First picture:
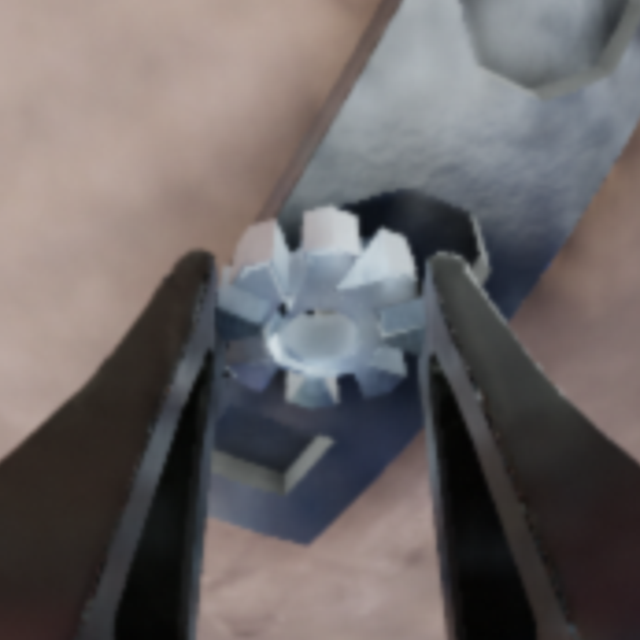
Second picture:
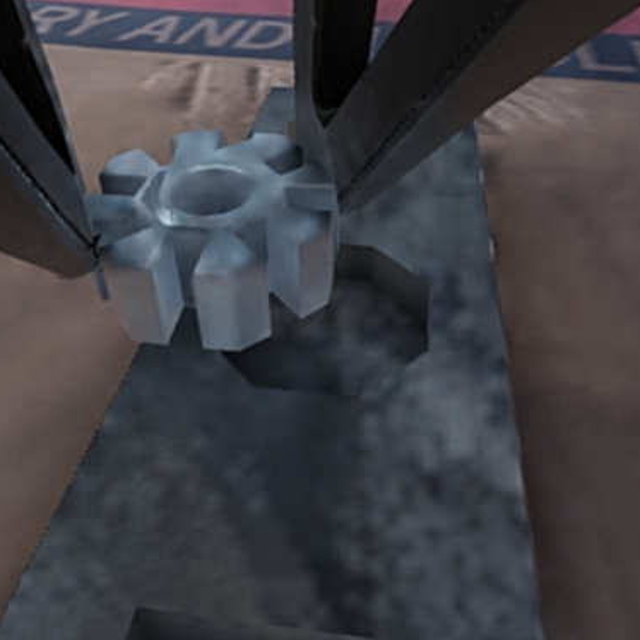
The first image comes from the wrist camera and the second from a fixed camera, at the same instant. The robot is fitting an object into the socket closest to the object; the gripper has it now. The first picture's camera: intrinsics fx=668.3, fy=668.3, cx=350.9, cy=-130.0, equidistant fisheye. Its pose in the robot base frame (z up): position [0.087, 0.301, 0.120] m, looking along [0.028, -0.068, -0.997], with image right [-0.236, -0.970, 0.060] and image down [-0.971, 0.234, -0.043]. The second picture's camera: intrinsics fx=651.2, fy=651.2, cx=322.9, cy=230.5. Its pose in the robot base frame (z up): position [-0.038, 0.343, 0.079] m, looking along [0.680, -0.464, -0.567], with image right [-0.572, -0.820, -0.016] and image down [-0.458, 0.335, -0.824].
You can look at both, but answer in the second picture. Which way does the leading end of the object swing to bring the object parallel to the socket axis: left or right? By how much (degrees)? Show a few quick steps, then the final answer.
Leading end at (220, 264)
10 mm back along its center line: (212, 202)
If it were straight, that would be at (211, 200)
The difference has a component of 0.5 px right
At about 8.13 px/mm, that's 0.5 / 8.13 = 0.1 mm
Its tail end leans asin(0.1 / 10) = 1° that way, so its leading end points left
Final answer: right, 1°
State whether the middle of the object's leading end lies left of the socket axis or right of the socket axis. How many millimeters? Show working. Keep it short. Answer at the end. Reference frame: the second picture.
Leading end at (220, 264), socket at (320, 307)
Gap along the axis ≈ 9.5 mm
Pushed straight in, it lands at (227, 317)
Its miss has a component of 93.6 px left
Scale that way ≈ 7.03 px/mm
Offset = 93.6 / 7.03 = 13.3 mm
Final answer: left, 13.3 mm
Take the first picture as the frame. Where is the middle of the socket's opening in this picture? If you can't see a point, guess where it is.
(395, 272)
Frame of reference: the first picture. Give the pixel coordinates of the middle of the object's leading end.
(320, 290)
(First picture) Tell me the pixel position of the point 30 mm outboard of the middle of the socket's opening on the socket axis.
(421, 380)
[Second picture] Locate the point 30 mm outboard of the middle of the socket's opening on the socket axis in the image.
(315, 114)
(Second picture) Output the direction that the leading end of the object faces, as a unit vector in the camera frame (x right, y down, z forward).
[0.00, 0.80, 0.60]
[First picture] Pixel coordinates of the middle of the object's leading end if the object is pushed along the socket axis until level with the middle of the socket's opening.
(319, 261)
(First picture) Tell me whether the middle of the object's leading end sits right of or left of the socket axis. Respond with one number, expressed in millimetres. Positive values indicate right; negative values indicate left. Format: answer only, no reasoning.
-12.6
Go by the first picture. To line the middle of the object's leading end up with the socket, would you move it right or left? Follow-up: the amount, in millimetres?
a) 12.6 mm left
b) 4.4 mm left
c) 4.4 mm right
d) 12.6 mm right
d
